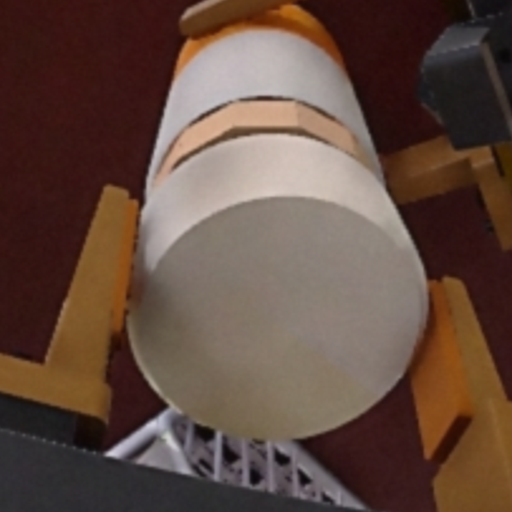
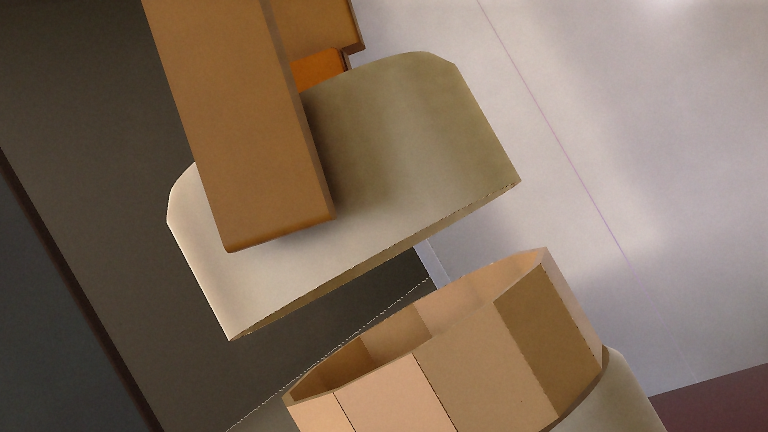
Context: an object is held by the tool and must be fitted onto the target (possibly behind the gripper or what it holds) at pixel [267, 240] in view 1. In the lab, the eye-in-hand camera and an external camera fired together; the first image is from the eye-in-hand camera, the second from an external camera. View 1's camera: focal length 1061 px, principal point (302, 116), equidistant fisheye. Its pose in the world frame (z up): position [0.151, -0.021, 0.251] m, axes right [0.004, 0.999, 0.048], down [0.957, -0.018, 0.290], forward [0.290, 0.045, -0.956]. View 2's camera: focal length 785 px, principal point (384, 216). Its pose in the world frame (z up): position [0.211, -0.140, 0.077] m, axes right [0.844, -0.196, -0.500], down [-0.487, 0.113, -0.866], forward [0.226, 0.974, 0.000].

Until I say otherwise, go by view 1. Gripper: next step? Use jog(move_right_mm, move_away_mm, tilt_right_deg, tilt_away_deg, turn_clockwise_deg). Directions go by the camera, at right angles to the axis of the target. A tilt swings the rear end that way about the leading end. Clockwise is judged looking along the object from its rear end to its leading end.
jog(0.0, 0.0, -4, -2, 0)
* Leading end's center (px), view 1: (268, 263)
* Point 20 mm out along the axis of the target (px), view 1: (269, 284)
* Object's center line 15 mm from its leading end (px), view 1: (276, 302)
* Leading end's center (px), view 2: (377, 261)
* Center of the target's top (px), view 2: (412, 322)
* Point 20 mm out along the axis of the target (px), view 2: (348, 212)
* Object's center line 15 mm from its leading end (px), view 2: (332, 178)
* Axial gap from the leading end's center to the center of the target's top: 11.0 mm
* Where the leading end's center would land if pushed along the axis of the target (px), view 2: (412, 322)
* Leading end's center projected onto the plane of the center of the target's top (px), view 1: (267, 240)

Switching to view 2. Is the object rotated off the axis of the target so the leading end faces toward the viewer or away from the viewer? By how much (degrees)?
4 deg toward

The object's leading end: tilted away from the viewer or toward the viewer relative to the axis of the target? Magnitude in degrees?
4 deg toward

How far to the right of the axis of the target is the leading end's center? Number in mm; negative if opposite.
0.0
